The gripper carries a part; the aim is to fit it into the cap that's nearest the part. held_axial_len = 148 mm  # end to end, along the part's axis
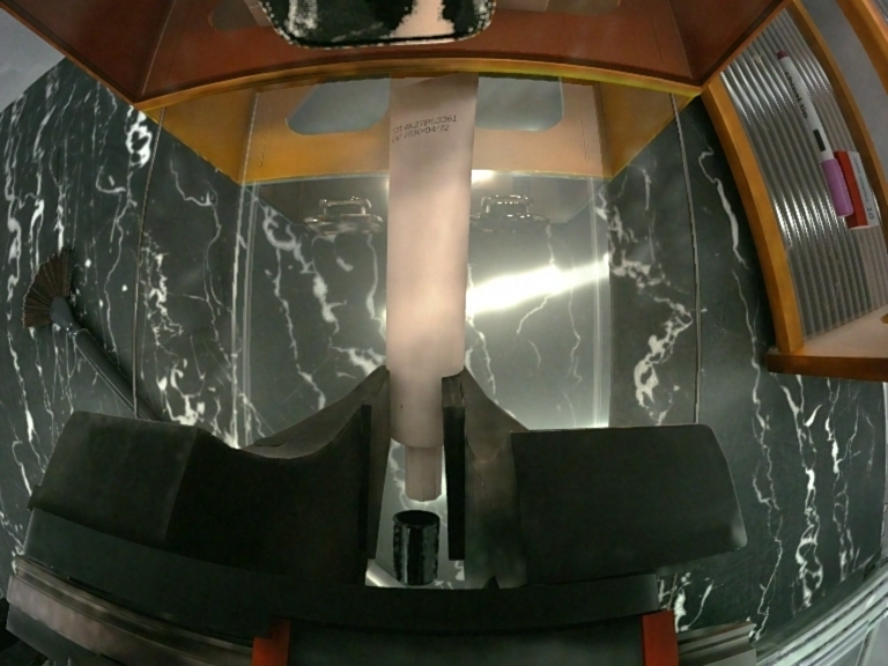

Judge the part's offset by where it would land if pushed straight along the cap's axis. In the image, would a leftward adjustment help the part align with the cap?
Yes
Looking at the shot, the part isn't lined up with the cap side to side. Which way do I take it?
Left
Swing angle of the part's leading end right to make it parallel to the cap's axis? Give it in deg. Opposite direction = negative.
-0.9
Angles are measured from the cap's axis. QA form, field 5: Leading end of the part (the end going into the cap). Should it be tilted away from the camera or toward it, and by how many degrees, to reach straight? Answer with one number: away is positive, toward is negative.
-8.8°
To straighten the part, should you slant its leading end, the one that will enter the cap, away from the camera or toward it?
toward
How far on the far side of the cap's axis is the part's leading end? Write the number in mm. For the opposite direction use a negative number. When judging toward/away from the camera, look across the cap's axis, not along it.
2.0
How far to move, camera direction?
2.0 mm toward the camera.
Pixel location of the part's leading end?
[423, 493]
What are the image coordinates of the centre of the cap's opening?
[416, 517]
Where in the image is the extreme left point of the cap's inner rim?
[396, 517]
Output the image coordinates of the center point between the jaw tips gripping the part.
[424, 356]
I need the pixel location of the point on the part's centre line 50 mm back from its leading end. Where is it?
[424, 358]
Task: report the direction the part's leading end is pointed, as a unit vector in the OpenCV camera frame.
[-0.02, 0.99, 0.11]
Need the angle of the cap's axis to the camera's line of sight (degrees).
68.0 degrees
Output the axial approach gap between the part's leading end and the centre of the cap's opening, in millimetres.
8.9 mm
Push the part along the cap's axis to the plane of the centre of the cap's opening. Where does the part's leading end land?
[422, 515]
